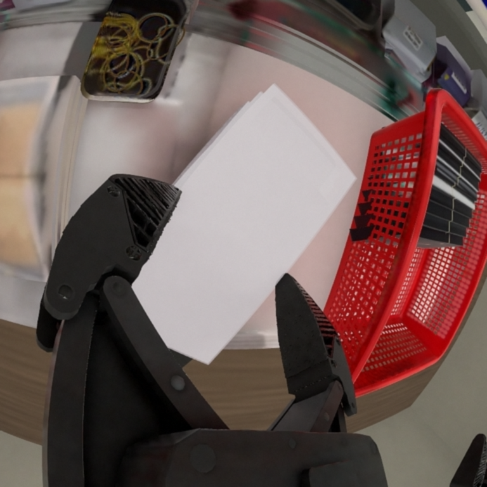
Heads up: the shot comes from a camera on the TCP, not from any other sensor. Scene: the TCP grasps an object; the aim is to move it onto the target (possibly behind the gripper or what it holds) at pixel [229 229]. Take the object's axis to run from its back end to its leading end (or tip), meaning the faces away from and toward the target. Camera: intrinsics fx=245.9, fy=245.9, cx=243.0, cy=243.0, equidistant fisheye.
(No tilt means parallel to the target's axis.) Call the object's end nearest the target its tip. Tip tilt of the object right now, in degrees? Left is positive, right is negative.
+2°
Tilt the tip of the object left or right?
Right
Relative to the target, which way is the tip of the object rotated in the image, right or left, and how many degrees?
Left, 2 degrees
